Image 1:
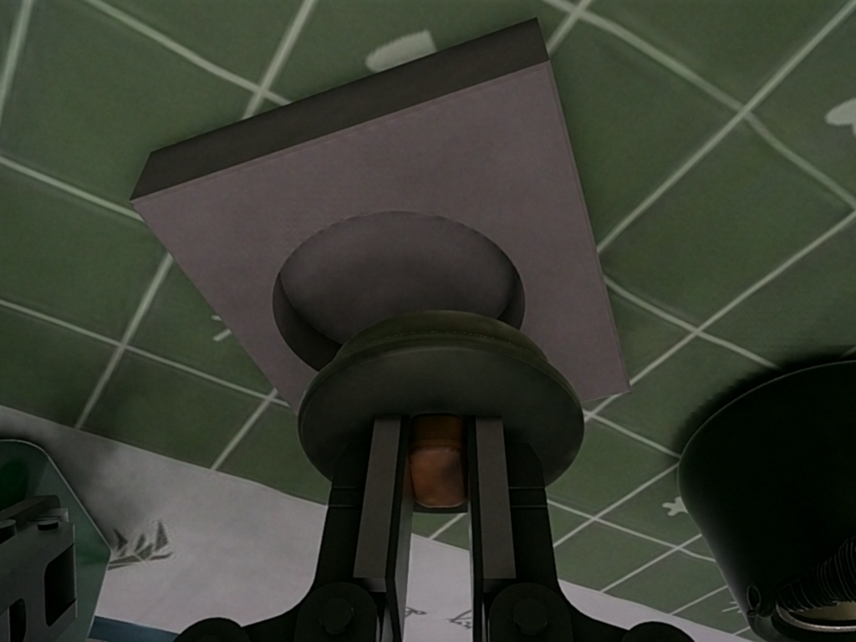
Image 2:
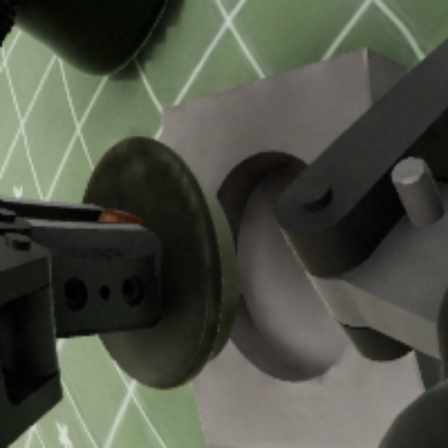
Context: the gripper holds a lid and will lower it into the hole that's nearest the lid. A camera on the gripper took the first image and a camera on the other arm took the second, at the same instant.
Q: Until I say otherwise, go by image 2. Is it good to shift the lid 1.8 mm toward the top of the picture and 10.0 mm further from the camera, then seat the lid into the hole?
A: No. That move goes the wrong way. Swing the lid's rear end 2 degrees further from the camera, pivoting on its leading end. Shift the lid 1.8 mm toward the top of the picture and 10.0 mm nearer to the camera. Then guide it straight in.
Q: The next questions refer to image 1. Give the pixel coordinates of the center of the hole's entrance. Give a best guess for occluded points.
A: (399, 313)
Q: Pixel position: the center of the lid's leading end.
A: (440, 388)
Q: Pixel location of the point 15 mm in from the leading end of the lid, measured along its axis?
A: (440, 445)
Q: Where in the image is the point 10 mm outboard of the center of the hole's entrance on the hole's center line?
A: (399, 342)
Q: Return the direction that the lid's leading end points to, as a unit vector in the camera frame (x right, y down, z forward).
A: [0.02, -0.71, 0.70]
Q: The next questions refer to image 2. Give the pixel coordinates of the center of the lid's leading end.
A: (177, 265)
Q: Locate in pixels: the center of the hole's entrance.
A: (273, 266)
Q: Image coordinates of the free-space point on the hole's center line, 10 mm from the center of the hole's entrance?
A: (248, 264)
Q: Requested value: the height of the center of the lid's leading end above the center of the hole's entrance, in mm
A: 27.9
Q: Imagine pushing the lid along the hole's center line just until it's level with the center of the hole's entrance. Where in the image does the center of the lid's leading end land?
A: (250, 271)
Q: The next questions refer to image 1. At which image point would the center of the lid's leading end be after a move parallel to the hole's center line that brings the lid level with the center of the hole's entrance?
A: (437, 300)
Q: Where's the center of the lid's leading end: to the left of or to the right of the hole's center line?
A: Right
